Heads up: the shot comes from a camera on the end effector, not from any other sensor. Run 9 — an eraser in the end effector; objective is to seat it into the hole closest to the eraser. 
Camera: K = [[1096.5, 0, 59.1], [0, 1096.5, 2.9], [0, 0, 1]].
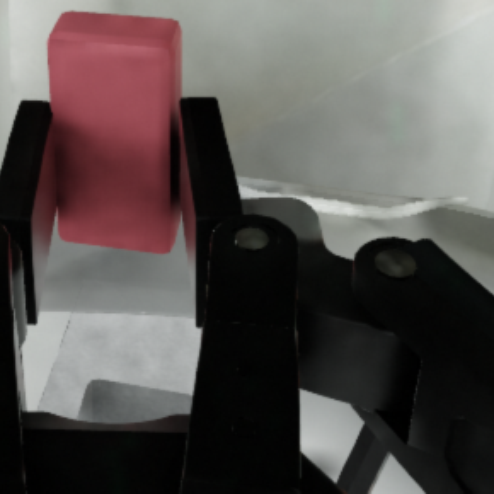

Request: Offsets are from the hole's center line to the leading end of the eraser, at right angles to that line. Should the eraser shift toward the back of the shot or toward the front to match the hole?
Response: Toward the back
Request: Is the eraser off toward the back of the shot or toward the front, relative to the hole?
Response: Toward the front
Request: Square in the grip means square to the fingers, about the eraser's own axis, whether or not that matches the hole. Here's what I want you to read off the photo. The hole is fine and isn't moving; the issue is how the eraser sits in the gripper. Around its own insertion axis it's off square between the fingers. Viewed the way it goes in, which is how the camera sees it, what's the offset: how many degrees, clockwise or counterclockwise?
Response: 11 degrees clockwise
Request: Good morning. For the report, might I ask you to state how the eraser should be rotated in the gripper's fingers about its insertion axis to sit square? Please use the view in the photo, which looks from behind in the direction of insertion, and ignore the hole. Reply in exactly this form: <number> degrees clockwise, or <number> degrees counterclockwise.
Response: 11 degrees counterclockwise
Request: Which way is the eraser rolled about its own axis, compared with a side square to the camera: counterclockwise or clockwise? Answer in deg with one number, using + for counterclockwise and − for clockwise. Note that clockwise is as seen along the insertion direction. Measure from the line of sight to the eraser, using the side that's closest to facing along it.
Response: -13
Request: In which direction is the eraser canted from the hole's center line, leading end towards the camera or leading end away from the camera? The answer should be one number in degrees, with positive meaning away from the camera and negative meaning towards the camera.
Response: 1
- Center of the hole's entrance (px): (137, 410)
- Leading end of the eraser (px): (119, 232)
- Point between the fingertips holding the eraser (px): (118, 140)
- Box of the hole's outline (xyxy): [74, 377, 199, 447]
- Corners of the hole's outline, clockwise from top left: (89, 377), (199, 396), (189, 447), (74, 426)
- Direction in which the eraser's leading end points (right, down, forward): [0.05, 0.89, 0.45]
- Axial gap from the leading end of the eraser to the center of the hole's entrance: 51.1 mm
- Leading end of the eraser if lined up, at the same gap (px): (138, 214)
